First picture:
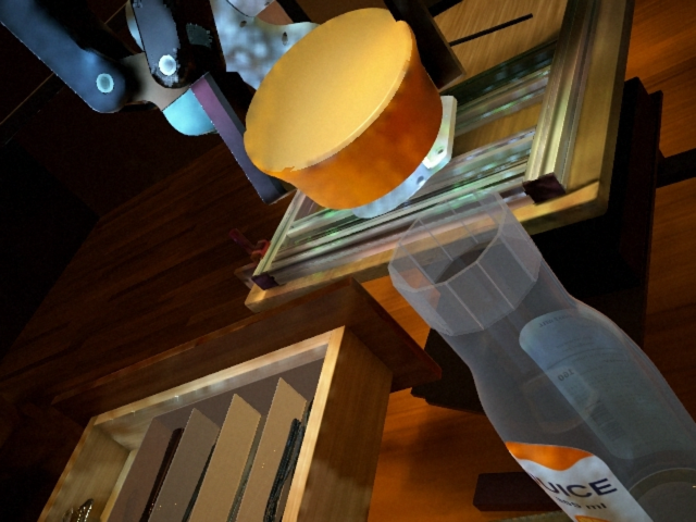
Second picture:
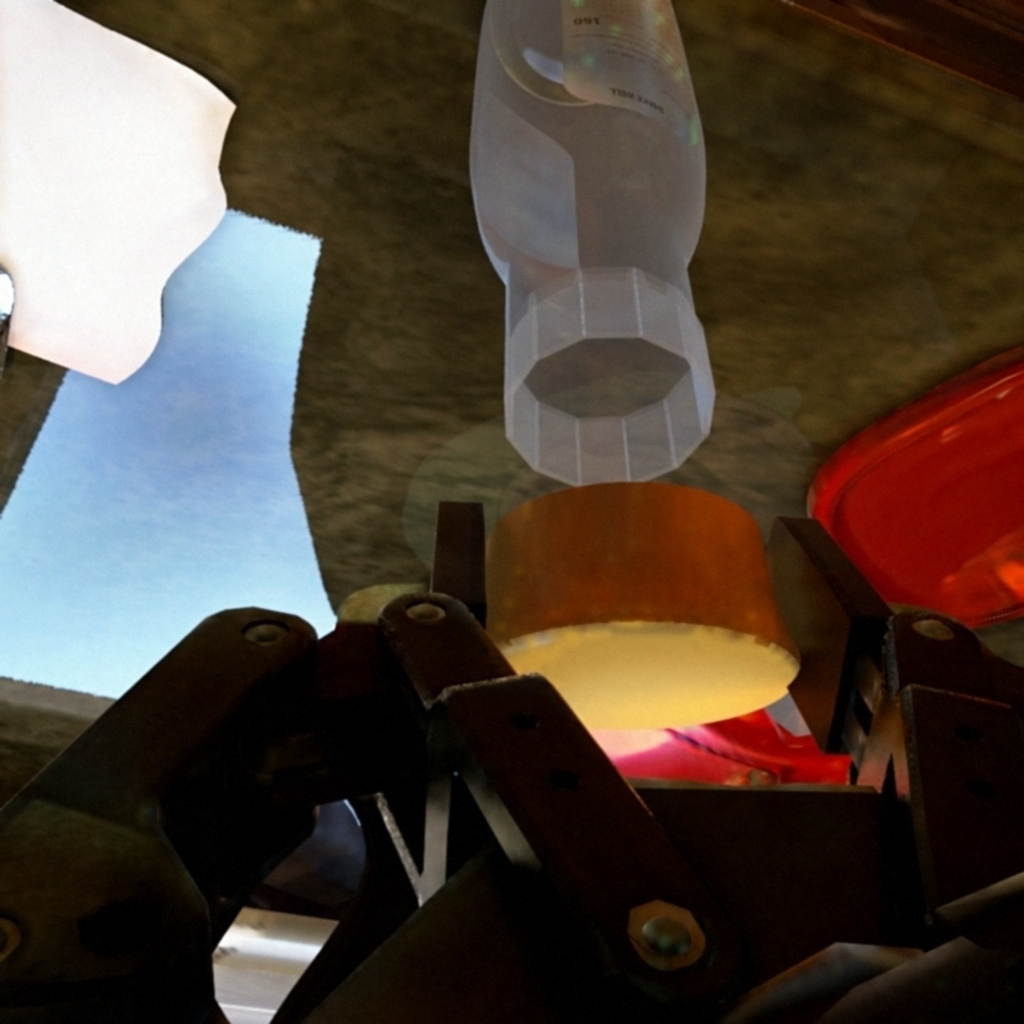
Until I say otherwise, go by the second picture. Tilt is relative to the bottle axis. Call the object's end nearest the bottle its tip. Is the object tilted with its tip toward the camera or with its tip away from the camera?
It's tilted 15° with its tip toward the camera.
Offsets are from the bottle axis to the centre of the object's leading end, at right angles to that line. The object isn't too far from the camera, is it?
No, it isn't.
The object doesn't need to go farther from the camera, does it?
Yes, it does.
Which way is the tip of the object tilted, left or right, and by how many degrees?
Right, 2 degrees
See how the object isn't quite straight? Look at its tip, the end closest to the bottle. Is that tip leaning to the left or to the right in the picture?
Right
